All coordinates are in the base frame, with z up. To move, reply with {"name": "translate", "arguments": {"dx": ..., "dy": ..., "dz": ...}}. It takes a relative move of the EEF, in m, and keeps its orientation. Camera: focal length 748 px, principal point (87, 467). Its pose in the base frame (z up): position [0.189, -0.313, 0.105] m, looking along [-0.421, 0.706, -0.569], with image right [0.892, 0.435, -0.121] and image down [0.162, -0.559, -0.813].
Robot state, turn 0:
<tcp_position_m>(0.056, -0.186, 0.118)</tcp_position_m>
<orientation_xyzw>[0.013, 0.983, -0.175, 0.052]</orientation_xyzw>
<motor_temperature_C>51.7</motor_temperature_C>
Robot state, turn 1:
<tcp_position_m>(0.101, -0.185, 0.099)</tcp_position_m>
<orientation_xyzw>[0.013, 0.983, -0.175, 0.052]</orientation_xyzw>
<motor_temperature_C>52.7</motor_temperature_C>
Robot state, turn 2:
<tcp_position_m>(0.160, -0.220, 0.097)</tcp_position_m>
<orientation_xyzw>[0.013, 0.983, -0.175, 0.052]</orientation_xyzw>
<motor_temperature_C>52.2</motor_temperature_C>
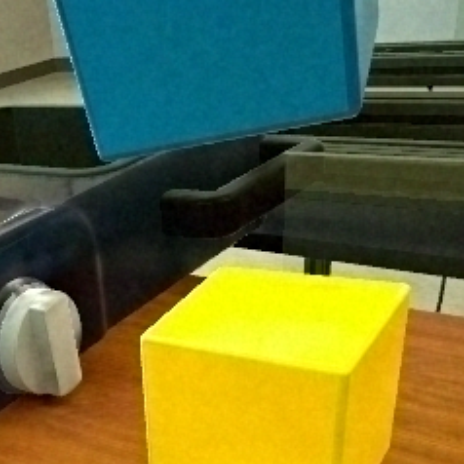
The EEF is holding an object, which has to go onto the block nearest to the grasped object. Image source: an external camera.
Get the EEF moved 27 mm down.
{"name": "translate", "arguments": {"dx": 0.000, "dy": 0.000, "dz": -0.027}}
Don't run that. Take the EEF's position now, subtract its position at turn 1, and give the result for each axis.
(0.059, -0.035, -0.002)
